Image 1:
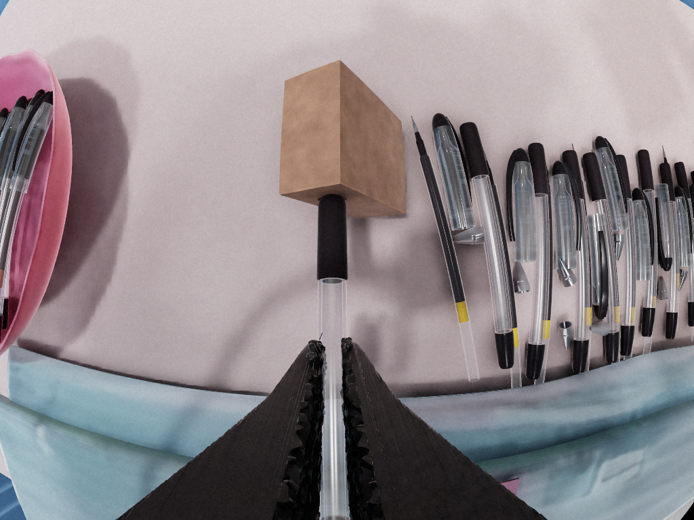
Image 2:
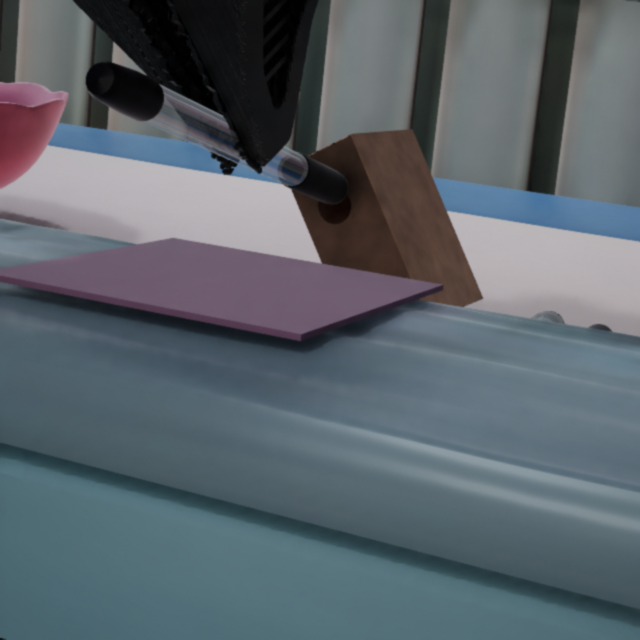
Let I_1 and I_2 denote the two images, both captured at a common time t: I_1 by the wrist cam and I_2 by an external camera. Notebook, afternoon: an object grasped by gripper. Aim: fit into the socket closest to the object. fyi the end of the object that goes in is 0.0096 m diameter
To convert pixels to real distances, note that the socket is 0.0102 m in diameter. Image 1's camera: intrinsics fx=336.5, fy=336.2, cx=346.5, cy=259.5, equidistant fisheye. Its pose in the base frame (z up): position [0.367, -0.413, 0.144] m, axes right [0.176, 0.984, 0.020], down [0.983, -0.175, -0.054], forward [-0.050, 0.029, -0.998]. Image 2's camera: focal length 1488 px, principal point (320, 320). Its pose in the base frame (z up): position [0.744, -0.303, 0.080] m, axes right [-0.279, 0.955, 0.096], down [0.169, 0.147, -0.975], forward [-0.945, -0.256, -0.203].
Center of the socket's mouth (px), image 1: (332, 199)
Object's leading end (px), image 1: (332, 199)
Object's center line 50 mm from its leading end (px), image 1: (332, 349)
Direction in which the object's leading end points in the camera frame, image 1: [-0.01, -0.95, 0.30]
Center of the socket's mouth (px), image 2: (334, 206)
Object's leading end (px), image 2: (334, 189)
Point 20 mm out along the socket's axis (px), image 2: (303, 211)
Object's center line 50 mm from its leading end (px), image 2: (257, 152)
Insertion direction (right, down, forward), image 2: [0.43, -0.14, 0.89]
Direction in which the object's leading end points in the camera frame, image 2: [0.40, 0.10, 0.91]
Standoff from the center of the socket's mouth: 1.1 mm
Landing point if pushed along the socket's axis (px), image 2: (336, 188)
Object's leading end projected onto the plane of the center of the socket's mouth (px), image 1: (332, 196)
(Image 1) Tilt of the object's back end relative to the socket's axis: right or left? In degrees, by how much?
0 degrees
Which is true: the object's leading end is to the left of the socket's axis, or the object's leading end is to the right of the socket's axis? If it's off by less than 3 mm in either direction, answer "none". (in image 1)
none
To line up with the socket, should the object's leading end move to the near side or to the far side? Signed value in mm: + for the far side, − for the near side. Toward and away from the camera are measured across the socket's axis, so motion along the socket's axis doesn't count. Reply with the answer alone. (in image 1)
4.9
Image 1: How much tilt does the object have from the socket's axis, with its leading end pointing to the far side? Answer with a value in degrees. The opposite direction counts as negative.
14
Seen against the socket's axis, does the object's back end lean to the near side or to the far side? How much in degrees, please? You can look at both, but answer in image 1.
Near side, 14 degrees
